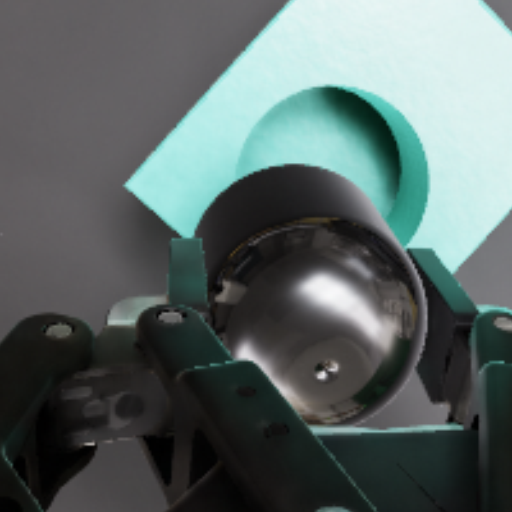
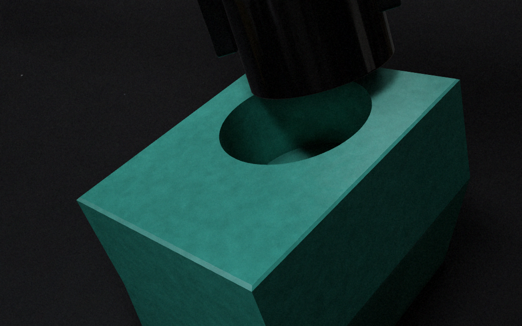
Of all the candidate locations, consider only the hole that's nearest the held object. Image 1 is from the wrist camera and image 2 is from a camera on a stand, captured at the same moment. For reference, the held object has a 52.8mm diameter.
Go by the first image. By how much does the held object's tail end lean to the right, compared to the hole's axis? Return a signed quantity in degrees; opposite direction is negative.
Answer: +3

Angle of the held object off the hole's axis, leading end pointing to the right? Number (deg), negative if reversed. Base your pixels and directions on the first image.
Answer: -3

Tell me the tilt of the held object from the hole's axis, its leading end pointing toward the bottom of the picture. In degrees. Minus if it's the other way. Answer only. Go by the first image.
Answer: -10

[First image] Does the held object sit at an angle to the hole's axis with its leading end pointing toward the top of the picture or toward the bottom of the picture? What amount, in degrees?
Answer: 10° up

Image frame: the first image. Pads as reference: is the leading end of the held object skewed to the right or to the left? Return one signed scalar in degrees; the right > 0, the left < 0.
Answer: 0

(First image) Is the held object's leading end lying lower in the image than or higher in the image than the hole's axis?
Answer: lower

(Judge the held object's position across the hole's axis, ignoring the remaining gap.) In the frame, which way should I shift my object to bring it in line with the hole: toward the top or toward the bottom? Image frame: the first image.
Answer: top
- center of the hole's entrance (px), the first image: [334, 185]
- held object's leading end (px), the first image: [289, 260]
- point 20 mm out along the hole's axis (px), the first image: [348, 197]
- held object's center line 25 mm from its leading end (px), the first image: [304, 305]
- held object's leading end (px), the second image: [321, 68]
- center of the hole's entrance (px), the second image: [293, 116]
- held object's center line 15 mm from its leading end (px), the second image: [309, 28]
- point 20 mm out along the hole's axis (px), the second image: [279, 65]
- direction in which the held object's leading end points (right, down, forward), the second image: [0.30, 0.87, 0.39]
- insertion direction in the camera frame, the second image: [0.27, 0.79, 0.55]
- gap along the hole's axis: 5.9 mm
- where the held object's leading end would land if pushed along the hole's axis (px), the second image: [324, 82]
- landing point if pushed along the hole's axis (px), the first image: [287, 254]
